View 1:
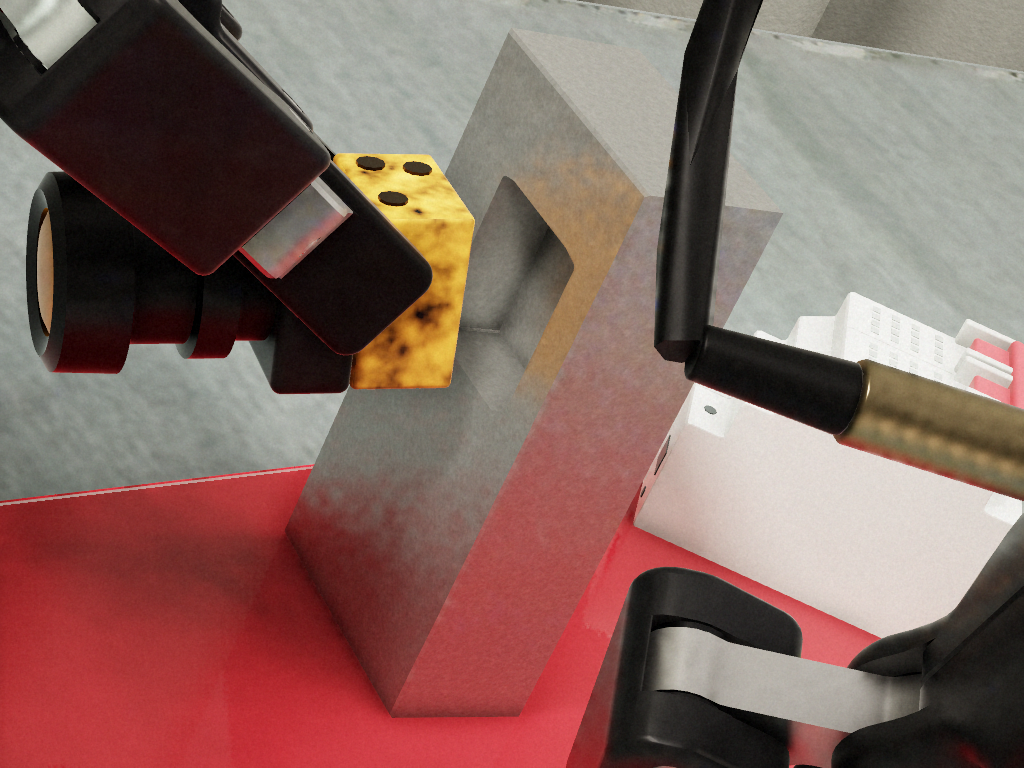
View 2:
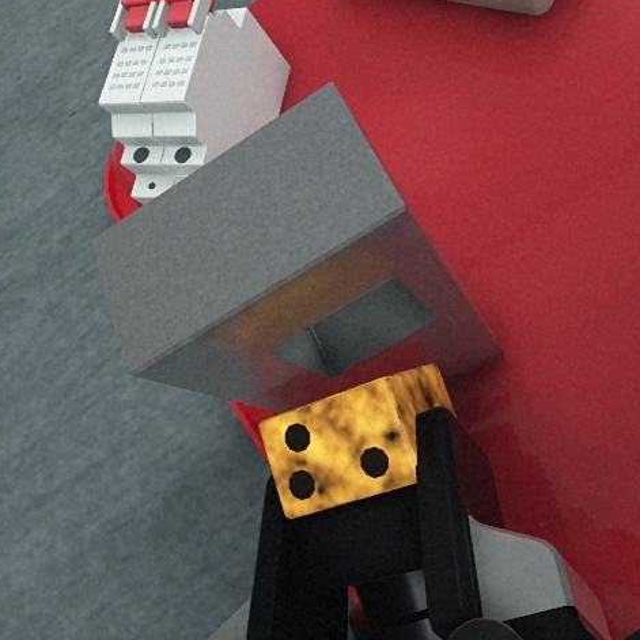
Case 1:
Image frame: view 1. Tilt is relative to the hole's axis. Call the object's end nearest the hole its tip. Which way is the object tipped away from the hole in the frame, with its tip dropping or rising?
rising
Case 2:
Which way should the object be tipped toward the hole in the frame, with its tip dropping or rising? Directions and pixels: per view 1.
dropping
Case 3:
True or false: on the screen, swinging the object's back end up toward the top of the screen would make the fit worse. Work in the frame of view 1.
False
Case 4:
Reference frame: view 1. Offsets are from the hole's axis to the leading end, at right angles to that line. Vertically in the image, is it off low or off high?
High
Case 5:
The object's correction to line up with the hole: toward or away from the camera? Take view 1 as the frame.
Toward
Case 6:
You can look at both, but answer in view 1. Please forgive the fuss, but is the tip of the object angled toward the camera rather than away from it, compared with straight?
Yes
